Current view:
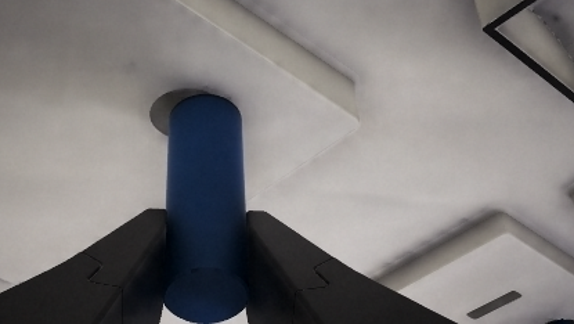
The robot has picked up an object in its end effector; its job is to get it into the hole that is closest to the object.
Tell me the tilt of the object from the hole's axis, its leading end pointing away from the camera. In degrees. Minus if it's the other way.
+7

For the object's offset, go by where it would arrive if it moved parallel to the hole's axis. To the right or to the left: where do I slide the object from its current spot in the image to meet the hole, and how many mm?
To the left, 3.7 mm

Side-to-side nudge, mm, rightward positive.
-3.7 mm
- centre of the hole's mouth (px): (188, 115)
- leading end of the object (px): (205, 120)
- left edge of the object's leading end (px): (168, 120)
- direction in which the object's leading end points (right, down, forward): [-0.02, -0.63, 0.77]
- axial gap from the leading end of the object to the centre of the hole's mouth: 1.6 mm
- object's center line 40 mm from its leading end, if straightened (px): (205, 276)
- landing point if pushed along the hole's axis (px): (205, 114)
